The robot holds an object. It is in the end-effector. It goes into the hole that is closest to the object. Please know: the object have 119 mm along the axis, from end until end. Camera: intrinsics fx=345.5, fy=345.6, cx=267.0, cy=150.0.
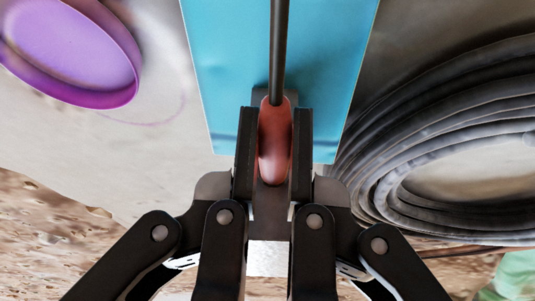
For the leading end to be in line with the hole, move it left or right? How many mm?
0 mm
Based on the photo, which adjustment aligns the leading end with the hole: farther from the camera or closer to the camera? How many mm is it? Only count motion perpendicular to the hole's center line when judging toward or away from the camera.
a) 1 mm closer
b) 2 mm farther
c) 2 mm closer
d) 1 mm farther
b
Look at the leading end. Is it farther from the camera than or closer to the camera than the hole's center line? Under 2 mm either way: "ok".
Closer
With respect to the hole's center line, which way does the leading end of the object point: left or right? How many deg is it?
0°
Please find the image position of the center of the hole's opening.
[273, 173]
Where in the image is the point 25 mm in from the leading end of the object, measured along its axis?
[274, 144]
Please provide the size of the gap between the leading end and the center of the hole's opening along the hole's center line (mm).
2
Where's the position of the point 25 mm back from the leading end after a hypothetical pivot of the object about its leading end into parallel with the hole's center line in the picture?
[274, 144]
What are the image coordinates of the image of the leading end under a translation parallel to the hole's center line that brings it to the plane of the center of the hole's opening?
[273, 177]
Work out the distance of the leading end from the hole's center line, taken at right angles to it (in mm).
2
